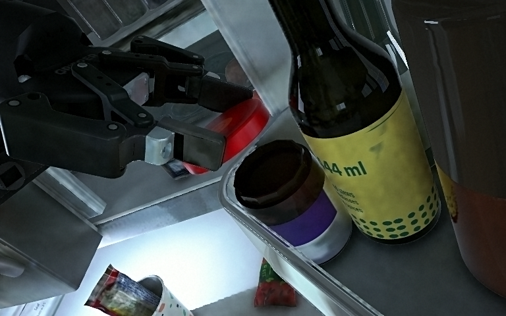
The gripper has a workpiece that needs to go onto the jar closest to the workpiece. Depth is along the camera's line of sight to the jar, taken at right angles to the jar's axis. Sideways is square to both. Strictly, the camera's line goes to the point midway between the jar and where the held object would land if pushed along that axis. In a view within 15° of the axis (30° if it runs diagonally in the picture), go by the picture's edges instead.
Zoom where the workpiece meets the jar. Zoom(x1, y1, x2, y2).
zoom(150, 110, 340, 300)
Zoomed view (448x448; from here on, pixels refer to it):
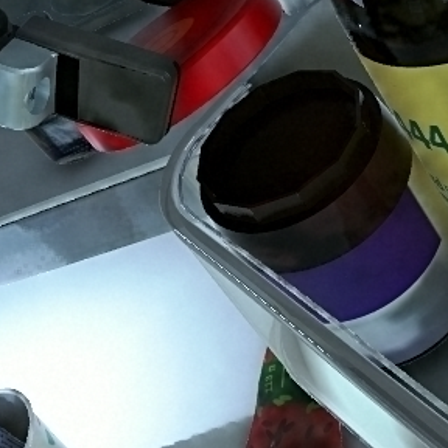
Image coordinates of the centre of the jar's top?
[275, 133]
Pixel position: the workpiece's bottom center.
[186, 73]
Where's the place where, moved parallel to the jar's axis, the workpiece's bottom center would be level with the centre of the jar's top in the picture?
[252, 164]
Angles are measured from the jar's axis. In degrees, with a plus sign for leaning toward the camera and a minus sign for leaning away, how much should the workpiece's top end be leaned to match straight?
+13.0°
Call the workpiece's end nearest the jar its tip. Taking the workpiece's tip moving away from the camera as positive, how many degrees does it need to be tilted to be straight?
13.0°
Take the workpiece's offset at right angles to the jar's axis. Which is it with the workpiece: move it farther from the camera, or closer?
Move it farther from the camera, 6 mm.
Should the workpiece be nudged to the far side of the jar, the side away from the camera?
Yes
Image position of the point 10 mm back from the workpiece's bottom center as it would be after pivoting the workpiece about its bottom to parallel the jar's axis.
[166, 46]
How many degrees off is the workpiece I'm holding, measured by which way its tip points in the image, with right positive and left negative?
2.4°
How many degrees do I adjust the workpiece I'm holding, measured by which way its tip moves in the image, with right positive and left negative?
-2.4°
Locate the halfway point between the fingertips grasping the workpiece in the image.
[227, 42]
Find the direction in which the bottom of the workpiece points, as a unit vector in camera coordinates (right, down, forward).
[0.57, 0.74, 0.35]
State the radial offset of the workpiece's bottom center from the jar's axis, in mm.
13 mm
